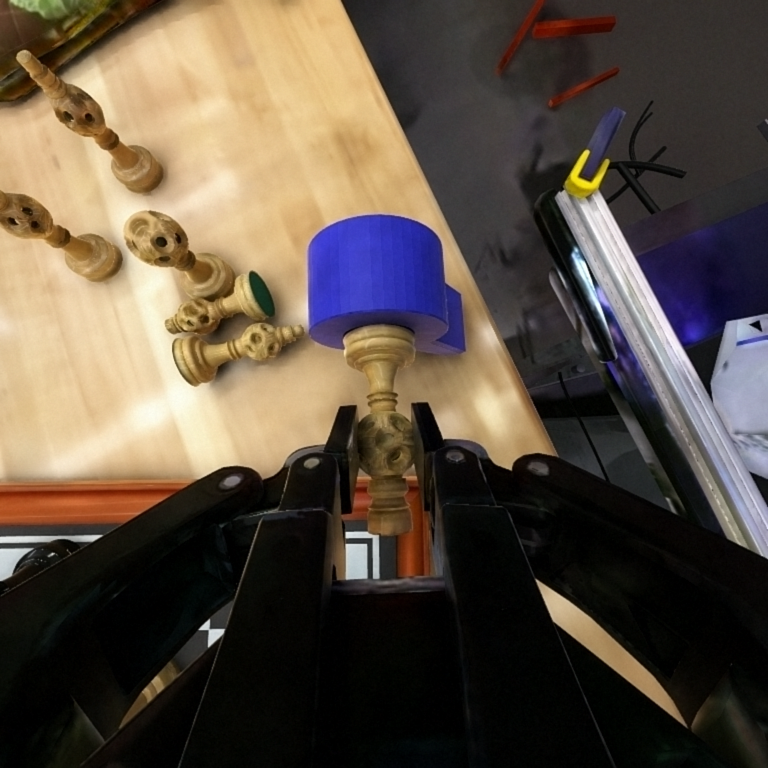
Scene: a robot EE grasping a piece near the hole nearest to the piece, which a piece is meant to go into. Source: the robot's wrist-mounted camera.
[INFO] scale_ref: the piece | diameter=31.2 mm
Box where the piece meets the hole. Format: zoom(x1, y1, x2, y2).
zoom(220, 230, 520, 530)
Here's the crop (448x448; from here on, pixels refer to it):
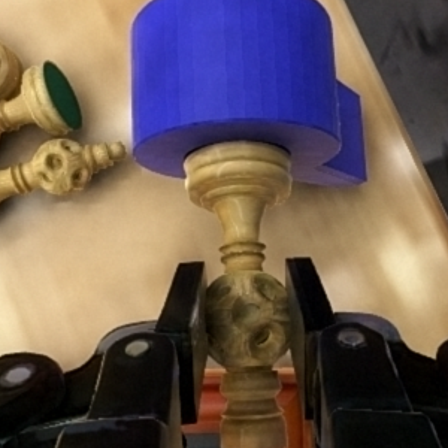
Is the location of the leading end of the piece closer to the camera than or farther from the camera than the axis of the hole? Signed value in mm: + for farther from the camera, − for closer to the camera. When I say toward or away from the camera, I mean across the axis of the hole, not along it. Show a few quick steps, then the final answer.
Leading end at (237, 166), hole at (237, 157)
Gap along the axis ≈ 3.7 mm
Pushed straight in, it lands at (237, 153)
Its miss has a component of 4.1 px closer to the camera
Scale that way ≈ 0.97 px/mm
Offset = 4.1 / 0.97 = 4.2 mm
Final answer: -4.2
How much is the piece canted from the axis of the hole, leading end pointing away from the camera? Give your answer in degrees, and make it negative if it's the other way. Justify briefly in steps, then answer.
If it were straight, the piece would be seen about 75° from end-on
It's seen about 66° from end-on
Its rear end leans 75 - 66 = 9° closer to the camera, so its leading end points farther from the camera
Final answer: 9
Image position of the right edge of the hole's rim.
(290, 155)
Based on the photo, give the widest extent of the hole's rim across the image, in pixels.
107
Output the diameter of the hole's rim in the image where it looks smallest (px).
31
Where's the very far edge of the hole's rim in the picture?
(238, 171)
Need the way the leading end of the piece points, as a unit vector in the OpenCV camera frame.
[-0.05, -0.96, 0.28]
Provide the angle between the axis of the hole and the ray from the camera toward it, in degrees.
74
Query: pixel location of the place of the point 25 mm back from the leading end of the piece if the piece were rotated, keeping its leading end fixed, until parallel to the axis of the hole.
(241, 252)
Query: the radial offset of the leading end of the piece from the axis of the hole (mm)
4.2
